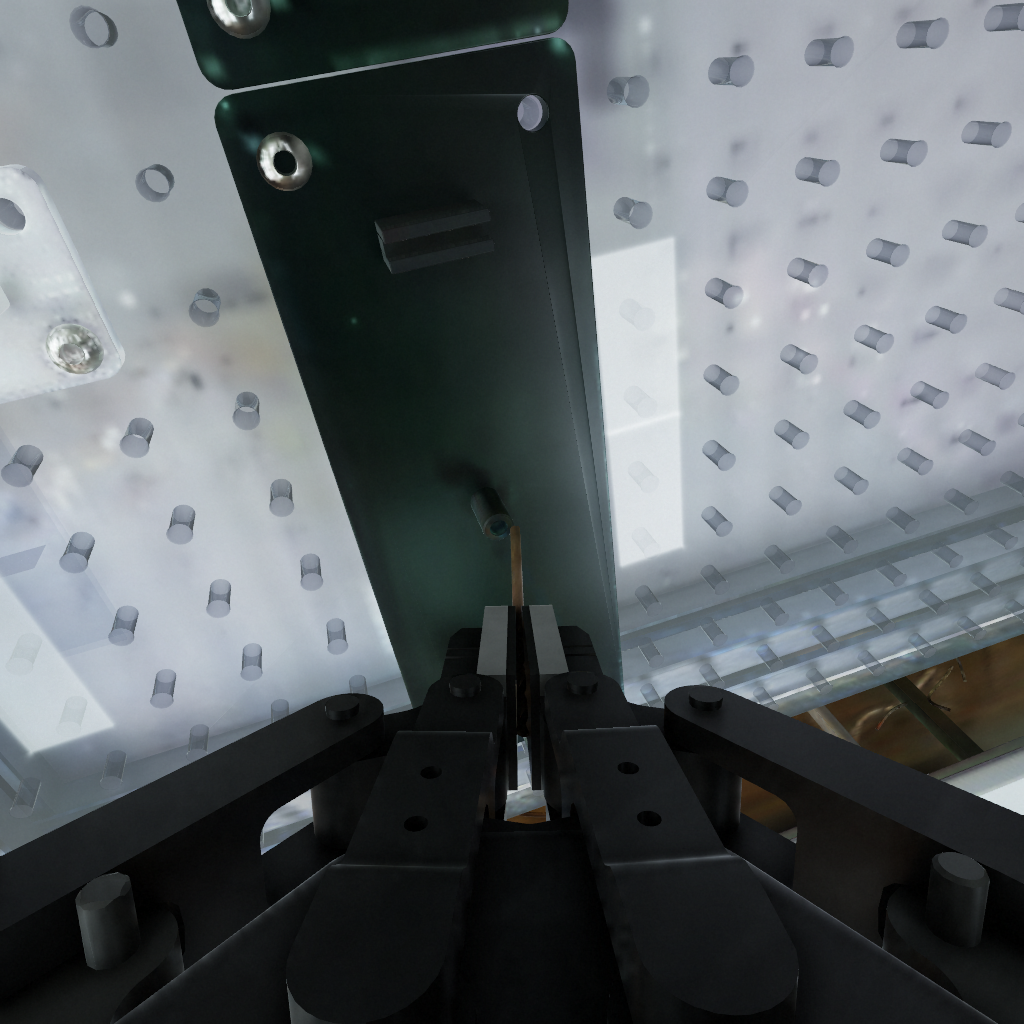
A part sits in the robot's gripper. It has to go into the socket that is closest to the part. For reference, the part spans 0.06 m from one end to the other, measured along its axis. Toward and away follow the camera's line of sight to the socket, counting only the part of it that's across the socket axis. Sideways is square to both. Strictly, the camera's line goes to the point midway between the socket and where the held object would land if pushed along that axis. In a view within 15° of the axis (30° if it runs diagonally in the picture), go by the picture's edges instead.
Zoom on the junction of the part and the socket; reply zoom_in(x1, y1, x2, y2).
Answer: zoom_in(450, 500, 580, 630)
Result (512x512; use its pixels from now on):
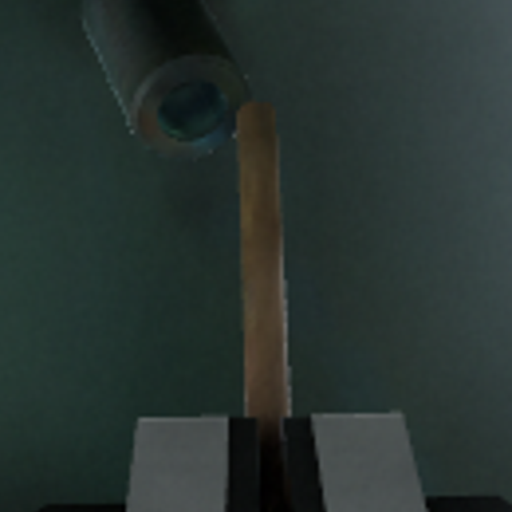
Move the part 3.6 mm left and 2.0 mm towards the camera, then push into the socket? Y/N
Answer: No. Tilt the part's tail end 16.2° right, pivoting on its leading end. Then make that move, and guide it straight in.
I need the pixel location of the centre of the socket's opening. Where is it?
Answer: x=192, y=111
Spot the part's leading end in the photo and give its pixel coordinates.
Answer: x=256, y=113
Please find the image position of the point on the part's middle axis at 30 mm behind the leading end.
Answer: x=269, y=460
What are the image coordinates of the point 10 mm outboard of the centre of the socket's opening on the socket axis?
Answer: x=235, y=198
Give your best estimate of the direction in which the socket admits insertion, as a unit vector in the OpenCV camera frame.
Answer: [-0.28, -0.51, 0.81]
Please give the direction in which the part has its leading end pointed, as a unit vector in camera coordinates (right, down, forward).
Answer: [-0.02, -0.62, 0.78]
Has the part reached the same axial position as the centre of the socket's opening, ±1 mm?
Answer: yes
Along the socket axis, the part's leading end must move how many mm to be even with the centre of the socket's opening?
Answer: 0.7 mm
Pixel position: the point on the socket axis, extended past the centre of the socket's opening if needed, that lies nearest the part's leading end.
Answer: x=195, y=117
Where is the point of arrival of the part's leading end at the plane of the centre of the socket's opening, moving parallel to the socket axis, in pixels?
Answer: x=253, y=107
